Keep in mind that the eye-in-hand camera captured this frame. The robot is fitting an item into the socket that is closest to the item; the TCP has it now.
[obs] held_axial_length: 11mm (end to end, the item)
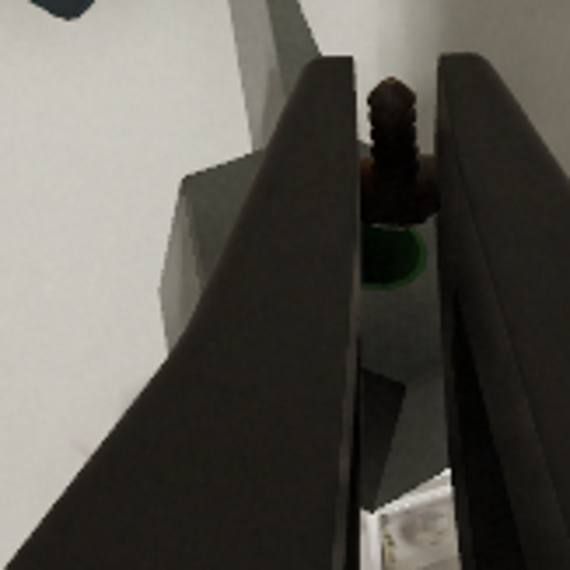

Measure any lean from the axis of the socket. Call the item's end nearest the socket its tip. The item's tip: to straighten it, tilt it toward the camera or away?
Toward, by 10°.

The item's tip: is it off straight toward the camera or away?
Away, by 10°.

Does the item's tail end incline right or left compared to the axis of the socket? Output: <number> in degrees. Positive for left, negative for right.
13

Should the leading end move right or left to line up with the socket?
left

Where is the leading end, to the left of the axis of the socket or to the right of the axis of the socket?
right

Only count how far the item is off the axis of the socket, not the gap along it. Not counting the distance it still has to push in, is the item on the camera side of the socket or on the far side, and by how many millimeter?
On the camera side, 9.2 mm.

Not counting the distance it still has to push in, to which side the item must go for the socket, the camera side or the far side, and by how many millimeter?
To the far side, 9.2 mm.

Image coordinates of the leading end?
(396, 206)

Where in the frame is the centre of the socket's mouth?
(360, 242)

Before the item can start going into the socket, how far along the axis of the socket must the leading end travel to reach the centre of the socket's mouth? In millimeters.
10.5 mm

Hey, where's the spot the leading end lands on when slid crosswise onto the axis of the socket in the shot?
(389, 126)

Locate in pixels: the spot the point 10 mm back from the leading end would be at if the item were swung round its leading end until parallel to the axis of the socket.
(428, 83)

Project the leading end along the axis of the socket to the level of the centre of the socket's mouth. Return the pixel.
(365, 328)
